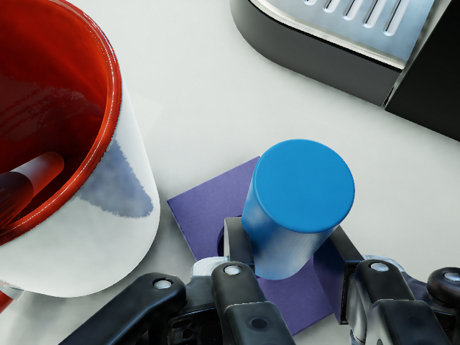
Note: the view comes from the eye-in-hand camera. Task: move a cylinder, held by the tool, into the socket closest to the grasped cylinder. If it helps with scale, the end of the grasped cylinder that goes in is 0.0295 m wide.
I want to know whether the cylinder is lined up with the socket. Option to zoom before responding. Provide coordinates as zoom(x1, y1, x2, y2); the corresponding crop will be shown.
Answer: zoom(190, 165, 370, 345)
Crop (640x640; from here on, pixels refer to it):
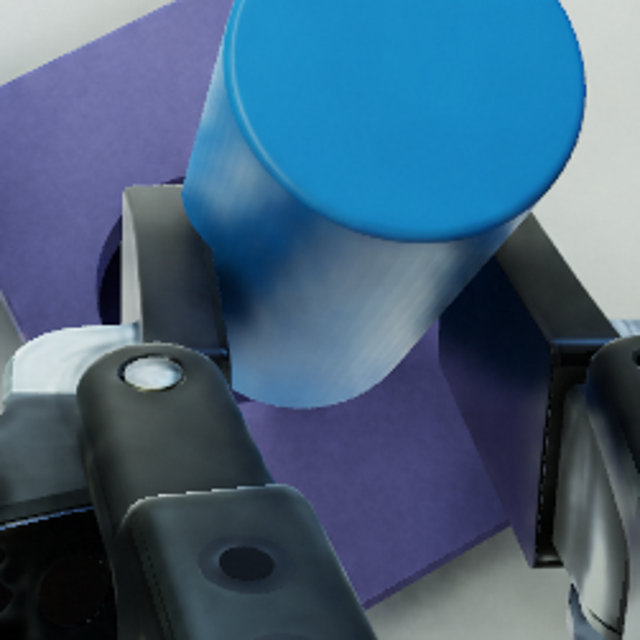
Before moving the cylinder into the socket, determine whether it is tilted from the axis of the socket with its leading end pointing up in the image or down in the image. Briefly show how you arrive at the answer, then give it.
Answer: Leading end at (293, 278)
50 mm back along its center line: (381, 107)
If it were straight, that would be at (347, 132)
The difference has a component of 25.4 px up in the image
At about 11.21 px/mm, that's 25.4 / 11.21 = 2.3 mm
Its upper end leans asin(2.3 / 50) = 3° that way, so its leading end points down in the image
Final answer: Down
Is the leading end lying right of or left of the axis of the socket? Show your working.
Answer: Leading end at (293, 278), socket at (213, 286)
Gap along the axis ≈ 25.4 mm
Pushed straight in, it lands at (275, 327)
Its miss has a component of 60.1 px right
Scale that way ≈ 7.79 px/mm
Offset = 60.1 / 7.79 = 7.7 mm
Final answer: Right
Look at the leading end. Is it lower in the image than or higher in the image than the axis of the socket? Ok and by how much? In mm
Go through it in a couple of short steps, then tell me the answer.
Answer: Leading end at (293, 278), socket at (213, 286)
Gap along the axis ≈ 25.4 mm
Pushed straight in, it lands at (275, 327)
Its miss has a component of 41.3 px down in the image
Scale that way ≈ 7.74 px/mm
Offset = 41.3 / 7.74 = 5.3 mm
Final answer: Lower, 5.3 mm
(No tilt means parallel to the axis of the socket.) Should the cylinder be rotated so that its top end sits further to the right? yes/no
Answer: no
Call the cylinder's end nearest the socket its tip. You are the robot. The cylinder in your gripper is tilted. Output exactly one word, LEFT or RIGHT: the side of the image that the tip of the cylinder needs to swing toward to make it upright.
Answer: RIGHT
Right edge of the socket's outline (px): (332, 286)
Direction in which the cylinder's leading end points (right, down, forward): [-0.07, 0.43, 0.90]
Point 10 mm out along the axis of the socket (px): (217, 266)
